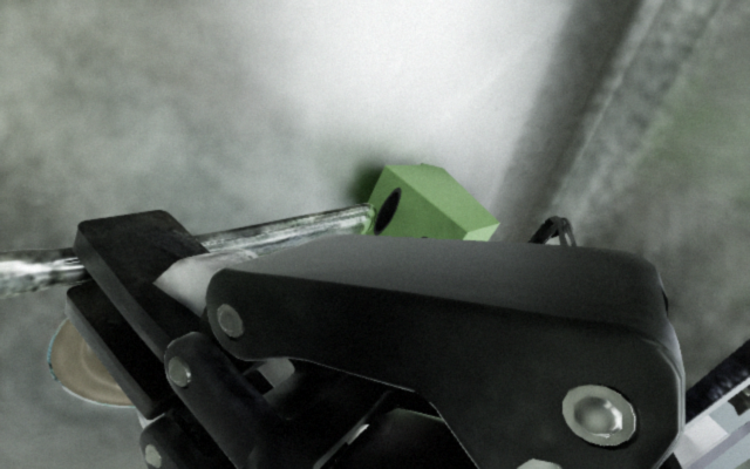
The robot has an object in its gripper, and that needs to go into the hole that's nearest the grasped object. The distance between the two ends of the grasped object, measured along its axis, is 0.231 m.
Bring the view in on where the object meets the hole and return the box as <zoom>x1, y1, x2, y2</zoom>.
<zoom>200, 120, 450, 370</zoom>
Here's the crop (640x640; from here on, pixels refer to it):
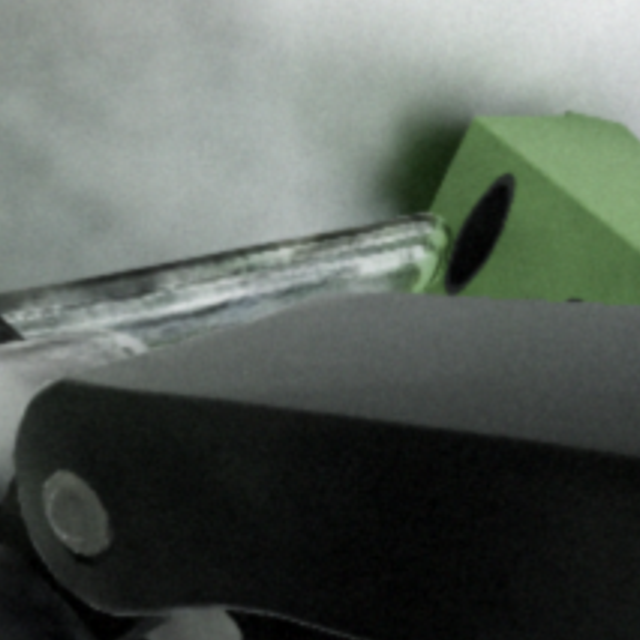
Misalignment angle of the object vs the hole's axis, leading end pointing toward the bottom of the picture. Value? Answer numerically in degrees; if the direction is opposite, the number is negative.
+1
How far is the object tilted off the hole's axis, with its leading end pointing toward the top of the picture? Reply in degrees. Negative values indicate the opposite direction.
-1
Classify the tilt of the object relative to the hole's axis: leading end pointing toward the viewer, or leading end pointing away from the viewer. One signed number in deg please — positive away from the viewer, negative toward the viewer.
+1
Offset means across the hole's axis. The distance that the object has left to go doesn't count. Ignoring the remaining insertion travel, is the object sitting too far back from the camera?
No.
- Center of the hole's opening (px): [478, 236]
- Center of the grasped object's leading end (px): [441, 264]
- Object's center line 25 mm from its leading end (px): [337, 280]
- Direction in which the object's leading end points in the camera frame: [0.63, -0.12, 0.77]
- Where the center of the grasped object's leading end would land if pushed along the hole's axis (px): [499, 254]
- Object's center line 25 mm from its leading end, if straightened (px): [336, 284]
